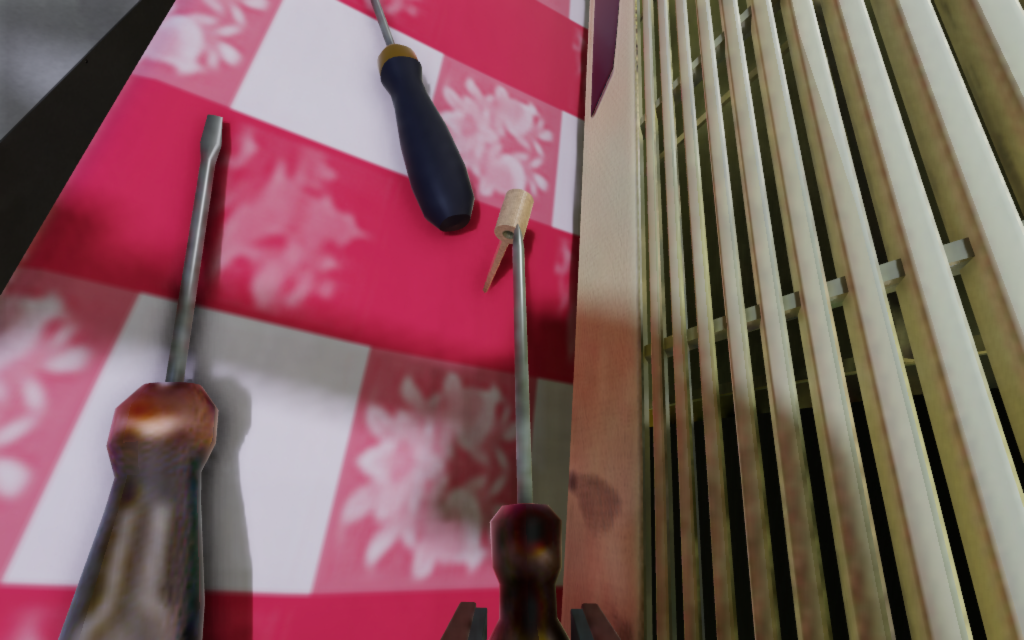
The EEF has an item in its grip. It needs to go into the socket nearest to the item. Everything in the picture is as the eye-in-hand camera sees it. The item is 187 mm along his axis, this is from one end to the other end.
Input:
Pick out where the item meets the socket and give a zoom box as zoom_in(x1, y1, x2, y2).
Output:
zoom_in(460, 200, 560, 300)
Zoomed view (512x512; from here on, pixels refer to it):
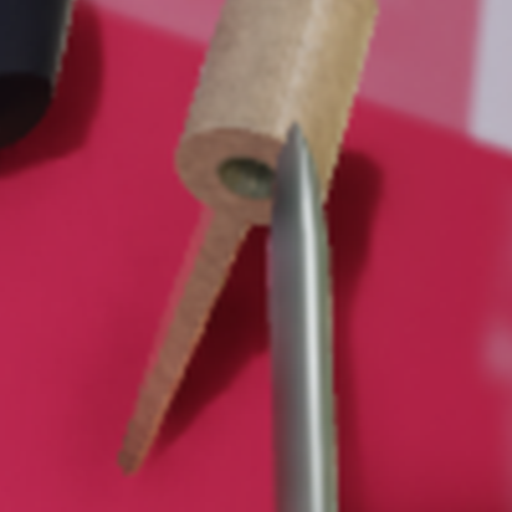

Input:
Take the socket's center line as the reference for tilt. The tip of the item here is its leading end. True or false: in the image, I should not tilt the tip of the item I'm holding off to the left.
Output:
True

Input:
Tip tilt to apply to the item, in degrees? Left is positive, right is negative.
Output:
-14°

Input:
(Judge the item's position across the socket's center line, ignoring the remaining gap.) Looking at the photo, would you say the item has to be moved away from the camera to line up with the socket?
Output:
Yes

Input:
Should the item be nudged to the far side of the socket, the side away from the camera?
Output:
Yes

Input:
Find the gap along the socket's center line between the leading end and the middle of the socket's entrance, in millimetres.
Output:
0 mm

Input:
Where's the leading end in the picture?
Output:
[294, 123]

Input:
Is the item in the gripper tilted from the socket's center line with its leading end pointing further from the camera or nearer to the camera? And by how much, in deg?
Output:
Further, 3°

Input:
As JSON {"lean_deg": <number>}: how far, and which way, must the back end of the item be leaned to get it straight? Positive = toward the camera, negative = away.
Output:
{"lean_deg": -3}

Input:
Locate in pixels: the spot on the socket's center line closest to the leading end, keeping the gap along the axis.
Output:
[249, 180]

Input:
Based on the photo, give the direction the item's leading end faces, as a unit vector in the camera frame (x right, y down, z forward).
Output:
[-0.02, -0.90, 0.43]

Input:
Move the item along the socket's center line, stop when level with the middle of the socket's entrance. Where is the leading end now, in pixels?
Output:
[295, 121]

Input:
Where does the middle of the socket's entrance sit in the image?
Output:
[249, 178]

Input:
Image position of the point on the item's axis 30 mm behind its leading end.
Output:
[304, 456]

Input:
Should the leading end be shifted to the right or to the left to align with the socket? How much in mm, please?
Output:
Left, 2 mm

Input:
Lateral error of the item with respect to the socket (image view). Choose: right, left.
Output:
Right

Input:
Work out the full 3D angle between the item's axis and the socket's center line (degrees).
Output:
15°
